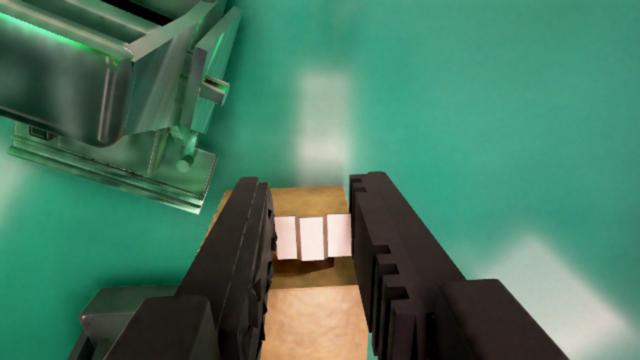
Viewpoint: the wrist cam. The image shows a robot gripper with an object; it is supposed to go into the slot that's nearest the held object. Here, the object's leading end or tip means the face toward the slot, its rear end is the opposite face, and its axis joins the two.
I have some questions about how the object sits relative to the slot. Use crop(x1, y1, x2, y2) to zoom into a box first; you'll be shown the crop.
crop(190, 60, 490, 360)
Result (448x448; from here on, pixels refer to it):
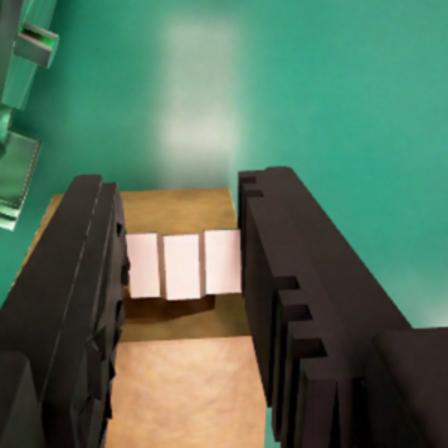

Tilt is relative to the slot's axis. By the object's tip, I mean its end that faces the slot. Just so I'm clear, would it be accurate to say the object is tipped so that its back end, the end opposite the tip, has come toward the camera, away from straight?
No

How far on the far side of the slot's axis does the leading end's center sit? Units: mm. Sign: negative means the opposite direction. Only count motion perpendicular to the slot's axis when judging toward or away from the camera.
-3.5

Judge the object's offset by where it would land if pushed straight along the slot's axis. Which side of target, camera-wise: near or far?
Near.

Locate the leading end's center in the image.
(188, 292)

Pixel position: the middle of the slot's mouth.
(143, 304)

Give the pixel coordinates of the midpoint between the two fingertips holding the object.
(185, 224)

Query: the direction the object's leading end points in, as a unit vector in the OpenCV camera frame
[0.03, 0.92, 0.38]

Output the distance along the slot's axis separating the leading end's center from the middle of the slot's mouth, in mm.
4.3 mm

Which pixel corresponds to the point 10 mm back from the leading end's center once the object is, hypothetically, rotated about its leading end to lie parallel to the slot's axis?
(186, 232)

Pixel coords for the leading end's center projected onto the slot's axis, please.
(141, 281)

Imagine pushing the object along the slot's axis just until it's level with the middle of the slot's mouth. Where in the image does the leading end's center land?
(189, 316)
